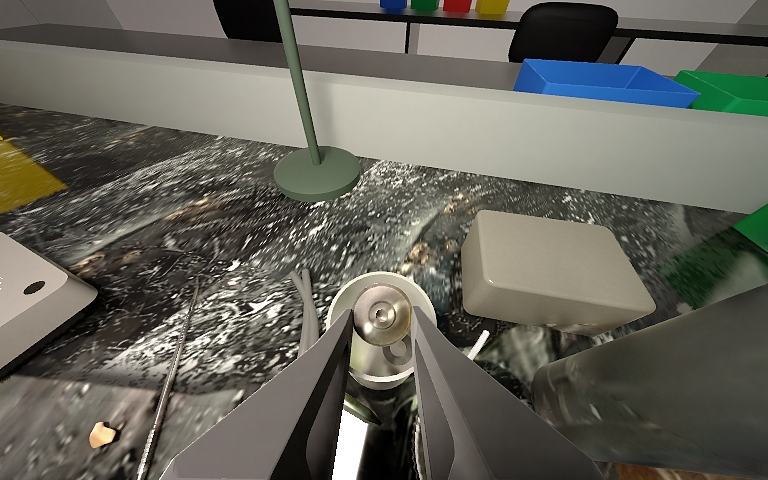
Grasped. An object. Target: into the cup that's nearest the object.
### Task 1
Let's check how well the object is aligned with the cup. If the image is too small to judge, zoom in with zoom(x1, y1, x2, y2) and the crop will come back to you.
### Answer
zoom(270, 230, 480, 440)
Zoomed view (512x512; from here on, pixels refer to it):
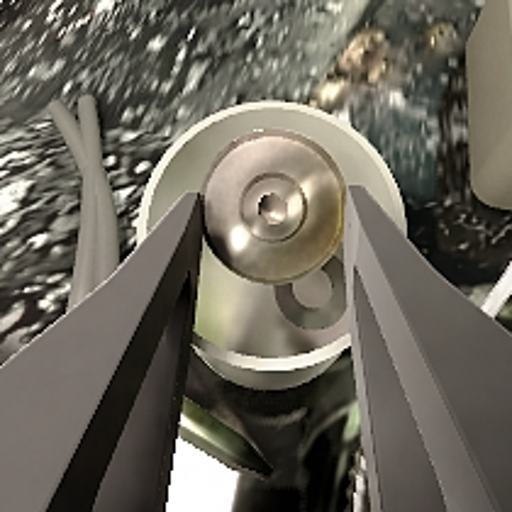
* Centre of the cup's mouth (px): (272, 215)
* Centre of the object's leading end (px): (273, 201)
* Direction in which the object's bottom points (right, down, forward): [0.00, 0.12, 0.99]
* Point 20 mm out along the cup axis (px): (274, 176)
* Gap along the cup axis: 0.0088 m
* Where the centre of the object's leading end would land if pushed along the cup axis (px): (272, 217)
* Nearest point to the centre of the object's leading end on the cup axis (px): (273, 199)
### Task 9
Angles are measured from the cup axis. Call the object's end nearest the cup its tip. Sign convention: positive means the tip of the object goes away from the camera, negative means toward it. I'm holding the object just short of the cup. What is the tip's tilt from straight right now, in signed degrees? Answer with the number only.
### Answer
33
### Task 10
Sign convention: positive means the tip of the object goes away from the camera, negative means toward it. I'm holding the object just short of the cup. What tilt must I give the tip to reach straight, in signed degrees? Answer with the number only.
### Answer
-33
